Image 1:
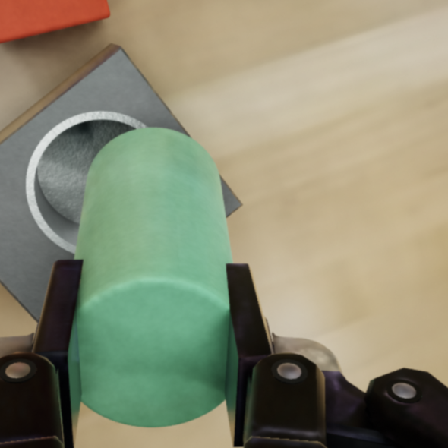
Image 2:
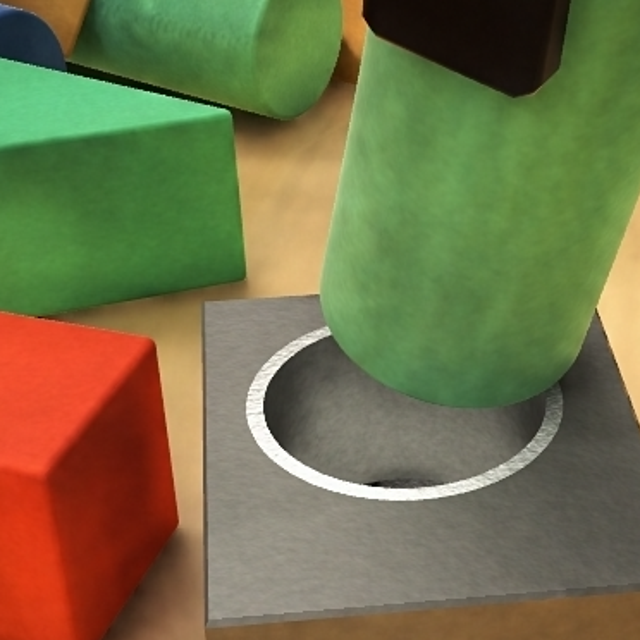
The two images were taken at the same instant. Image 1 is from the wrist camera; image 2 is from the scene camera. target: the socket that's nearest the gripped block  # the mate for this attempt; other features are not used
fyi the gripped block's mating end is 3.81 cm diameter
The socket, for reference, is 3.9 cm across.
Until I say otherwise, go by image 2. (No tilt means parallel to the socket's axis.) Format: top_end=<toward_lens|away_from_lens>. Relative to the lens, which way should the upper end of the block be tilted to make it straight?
top_end=away_from_lens
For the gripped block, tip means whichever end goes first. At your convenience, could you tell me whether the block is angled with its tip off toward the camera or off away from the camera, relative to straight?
Away
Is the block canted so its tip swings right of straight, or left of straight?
Left
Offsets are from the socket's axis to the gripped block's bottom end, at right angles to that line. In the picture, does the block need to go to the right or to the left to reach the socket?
It needs to go to the left.
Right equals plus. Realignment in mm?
-6.7 mm
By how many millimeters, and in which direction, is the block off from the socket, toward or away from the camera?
12.4 mm away from the camera
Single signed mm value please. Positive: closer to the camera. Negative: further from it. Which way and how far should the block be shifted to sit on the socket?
12.4
